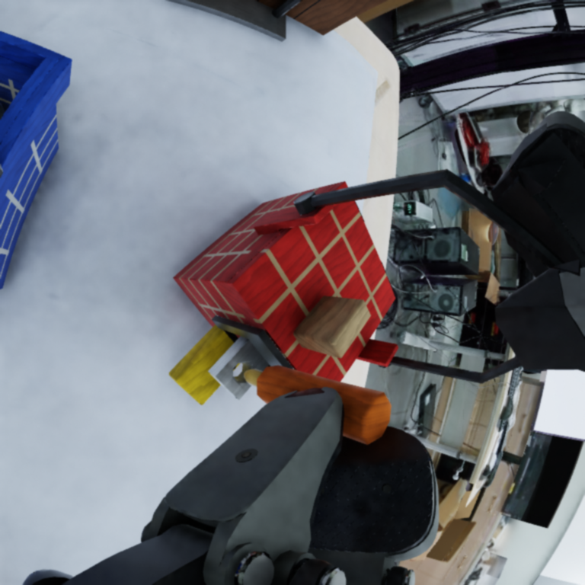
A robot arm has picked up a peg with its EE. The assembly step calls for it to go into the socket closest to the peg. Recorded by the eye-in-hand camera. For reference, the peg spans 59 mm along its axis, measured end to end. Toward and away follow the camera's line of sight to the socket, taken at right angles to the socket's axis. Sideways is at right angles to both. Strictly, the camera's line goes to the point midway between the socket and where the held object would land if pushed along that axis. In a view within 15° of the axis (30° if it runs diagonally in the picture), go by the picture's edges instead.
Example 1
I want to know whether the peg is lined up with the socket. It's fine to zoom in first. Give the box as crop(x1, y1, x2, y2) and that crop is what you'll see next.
crop(210, 340, 310, 440)
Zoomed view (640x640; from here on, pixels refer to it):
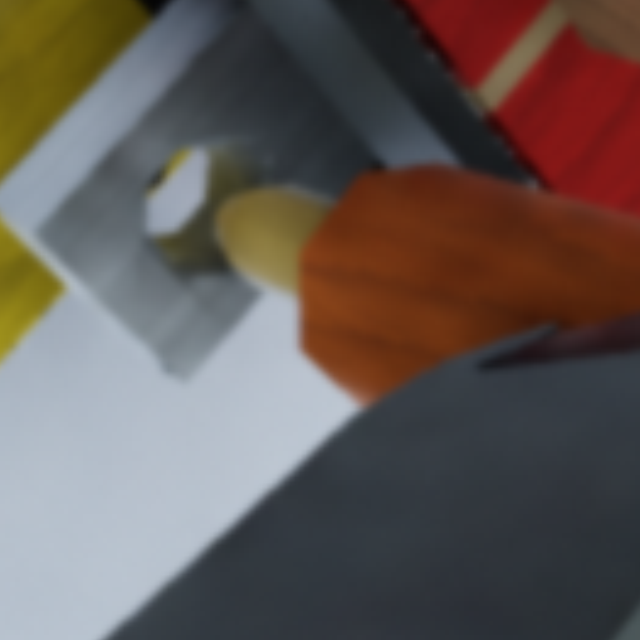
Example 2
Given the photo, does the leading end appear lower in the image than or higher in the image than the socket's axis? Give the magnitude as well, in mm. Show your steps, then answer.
Leading end at (235, 221), socket at (206, 208)
Gap along the axis ≈ 3.2 mm
Pushed straight in, it lands at (208, 206)
Its miss has a component of 2.8 px up in the image
Scale that way ≈ 15.96 px/mm
Offset = 2.8 / 15.96 = 0.2 mm
=> higher, 0.2 mm
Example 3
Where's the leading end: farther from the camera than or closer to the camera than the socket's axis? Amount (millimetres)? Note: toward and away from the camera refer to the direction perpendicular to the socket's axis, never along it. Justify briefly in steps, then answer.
Leading end at (235, 221), socket at (206, 208)
Gap along the axis ≈ 3.2 mm
Pushed straight in, it lands at (208, 206)
Its miss has a component of 1.0 px farther from the camera
Scale that way ≈ 13.23 px/mm
Offset = 1.0 / 13.23 = 0.1 mm
=> farther, 0.1 mm
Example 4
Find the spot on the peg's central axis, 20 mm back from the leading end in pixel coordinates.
(445, 300)
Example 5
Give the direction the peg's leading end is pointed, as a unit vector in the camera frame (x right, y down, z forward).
[-0.66, 0.00, 0.75]
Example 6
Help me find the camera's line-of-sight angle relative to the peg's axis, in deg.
36°
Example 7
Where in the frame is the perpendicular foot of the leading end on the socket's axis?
(233, 223)
